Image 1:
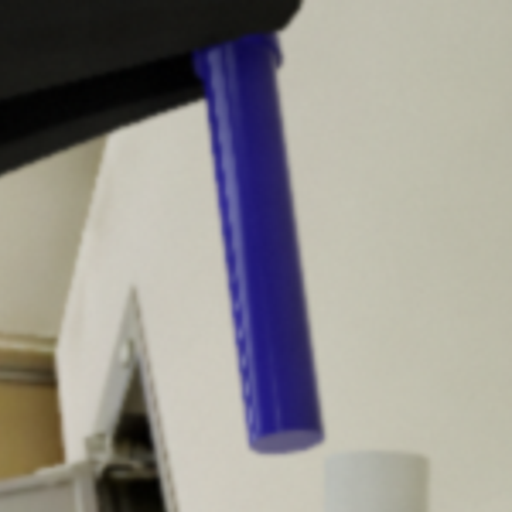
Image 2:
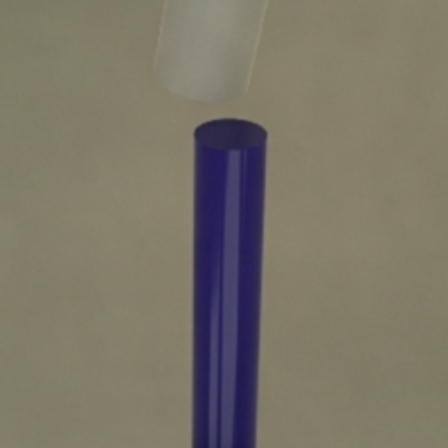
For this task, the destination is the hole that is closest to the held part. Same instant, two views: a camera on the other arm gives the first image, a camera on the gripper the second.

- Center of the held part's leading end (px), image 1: [287, 442]
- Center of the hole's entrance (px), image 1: [377, 459]
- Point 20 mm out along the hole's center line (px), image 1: [381, 219]
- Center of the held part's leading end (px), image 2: [230, 134]
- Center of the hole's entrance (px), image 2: [201, 77]
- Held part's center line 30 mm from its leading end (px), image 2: [224, 417]
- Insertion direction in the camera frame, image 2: [0.20, -0.80, -0.57]
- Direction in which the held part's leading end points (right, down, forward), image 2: [0.03, -0.86, -0.50]
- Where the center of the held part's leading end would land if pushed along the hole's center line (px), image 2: [233, 120]
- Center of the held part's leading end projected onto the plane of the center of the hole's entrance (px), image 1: [287, 458]
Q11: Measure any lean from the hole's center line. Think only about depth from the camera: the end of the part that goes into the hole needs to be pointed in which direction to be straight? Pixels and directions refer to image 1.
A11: Away from the camera
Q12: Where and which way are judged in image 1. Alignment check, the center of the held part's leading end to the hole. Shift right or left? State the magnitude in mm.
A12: Right, 7 mm
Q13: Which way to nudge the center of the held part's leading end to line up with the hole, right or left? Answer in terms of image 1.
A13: Right
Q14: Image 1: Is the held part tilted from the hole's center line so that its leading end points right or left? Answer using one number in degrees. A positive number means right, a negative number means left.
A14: 9
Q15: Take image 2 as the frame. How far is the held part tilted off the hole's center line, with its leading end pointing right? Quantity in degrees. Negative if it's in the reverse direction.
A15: -10
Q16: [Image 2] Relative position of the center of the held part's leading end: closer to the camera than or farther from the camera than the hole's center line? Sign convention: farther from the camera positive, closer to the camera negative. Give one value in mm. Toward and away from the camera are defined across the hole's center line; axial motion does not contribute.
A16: -6
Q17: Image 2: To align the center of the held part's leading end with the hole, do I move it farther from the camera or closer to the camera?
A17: Farther
